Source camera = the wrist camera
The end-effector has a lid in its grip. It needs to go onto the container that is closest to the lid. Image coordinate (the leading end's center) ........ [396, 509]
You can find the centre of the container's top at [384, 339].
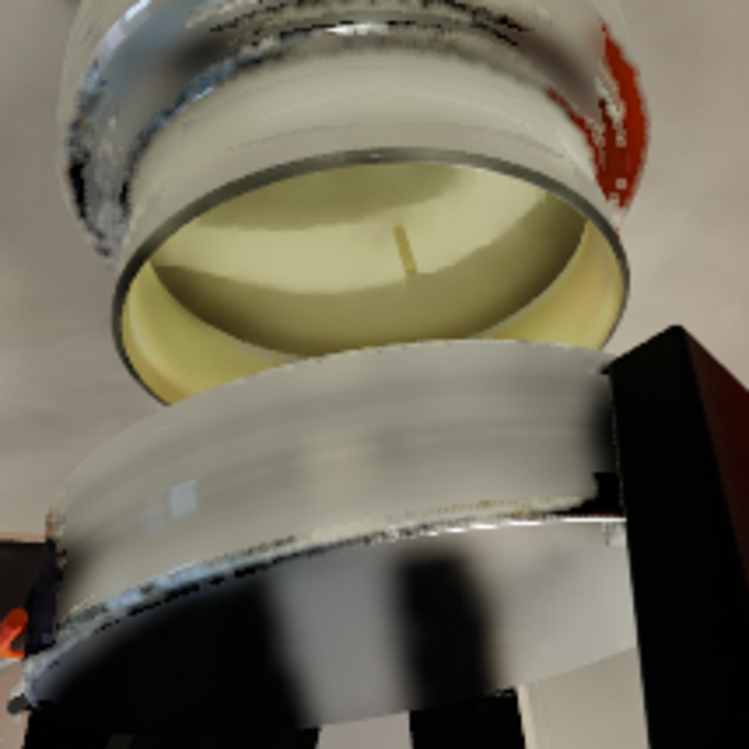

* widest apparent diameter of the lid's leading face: 658 px
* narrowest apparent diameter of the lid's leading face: 257 px
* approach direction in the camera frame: [-0.14, -0.74, 0.66]
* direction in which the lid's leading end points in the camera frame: [-0.17, -0.73, 0.66]
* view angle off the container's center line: 57.3°

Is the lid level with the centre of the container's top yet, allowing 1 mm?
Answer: no
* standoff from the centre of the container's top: 18.9 mm
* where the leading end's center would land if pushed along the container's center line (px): [382, 350]

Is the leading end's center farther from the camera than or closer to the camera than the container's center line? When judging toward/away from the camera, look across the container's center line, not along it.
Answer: farther

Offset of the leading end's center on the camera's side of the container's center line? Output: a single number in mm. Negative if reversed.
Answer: -2.4

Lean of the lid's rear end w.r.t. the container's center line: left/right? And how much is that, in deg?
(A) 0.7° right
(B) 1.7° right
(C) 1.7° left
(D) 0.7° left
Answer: B
